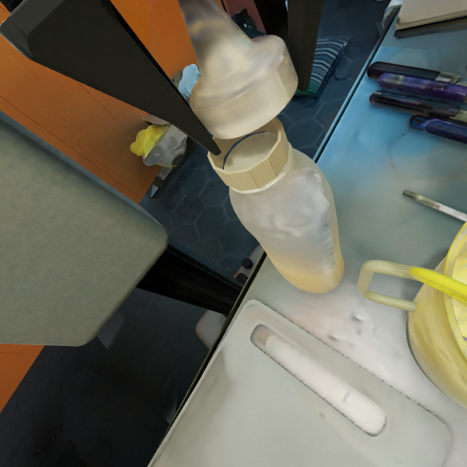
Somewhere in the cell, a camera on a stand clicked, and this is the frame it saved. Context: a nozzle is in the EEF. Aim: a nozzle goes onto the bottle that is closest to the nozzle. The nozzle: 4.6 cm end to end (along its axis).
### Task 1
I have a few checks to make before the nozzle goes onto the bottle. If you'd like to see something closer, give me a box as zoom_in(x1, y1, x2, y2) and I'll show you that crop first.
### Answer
zoom_in(140, 0, 390, 250)
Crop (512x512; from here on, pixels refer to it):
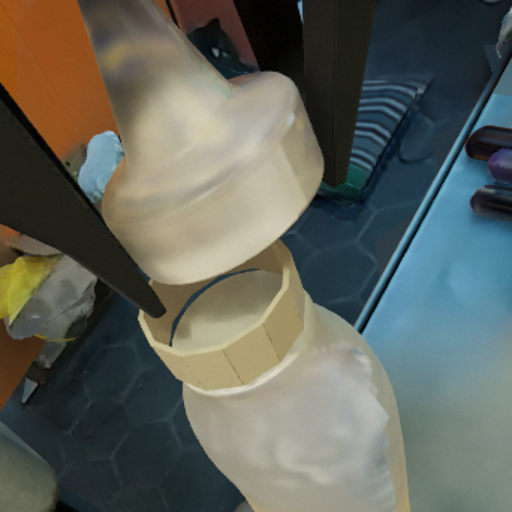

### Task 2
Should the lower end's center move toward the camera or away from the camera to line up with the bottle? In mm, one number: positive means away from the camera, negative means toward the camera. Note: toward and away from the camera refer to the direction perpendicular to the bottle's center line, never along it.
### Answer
-4

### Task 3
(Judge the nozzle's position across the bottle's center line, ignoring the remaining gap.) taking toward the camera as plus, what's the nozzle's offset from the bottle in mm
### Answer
-4 mm

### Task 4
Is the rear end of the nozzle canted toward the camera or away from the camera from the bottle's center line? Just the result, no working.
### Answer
Away

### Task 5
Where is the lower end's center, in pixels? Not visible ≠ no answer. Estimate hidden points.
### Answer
[228, 215]

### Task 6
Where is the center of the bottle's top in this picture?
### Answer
[210, 287]

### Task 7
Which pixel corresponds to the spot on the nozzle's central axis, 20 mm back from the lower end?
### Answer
[184, 124]

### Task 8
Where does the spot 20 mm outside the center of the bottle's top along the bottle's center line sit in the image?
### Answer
[173, 218]

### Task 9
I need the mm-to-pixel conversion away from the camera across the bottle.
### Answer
2.9

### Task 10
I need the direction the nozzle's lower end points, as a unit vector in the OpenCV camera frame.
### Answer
[0.47, 0.52, 0.71]

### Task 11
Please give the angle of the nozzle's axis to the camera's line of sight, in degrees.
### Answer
65

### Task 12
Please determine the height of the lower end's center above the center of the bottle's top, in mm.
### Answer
11

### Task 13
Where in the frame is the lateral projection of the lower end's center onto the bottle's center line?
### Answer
[191, 252]

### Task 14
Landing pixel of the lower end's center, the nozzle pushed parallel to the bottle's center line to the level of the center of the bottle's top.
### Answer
[244, 253]

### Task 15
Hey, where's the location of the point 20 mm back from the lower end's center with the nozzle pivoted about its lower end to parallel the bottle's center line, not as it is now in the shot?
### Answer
[190, 129]
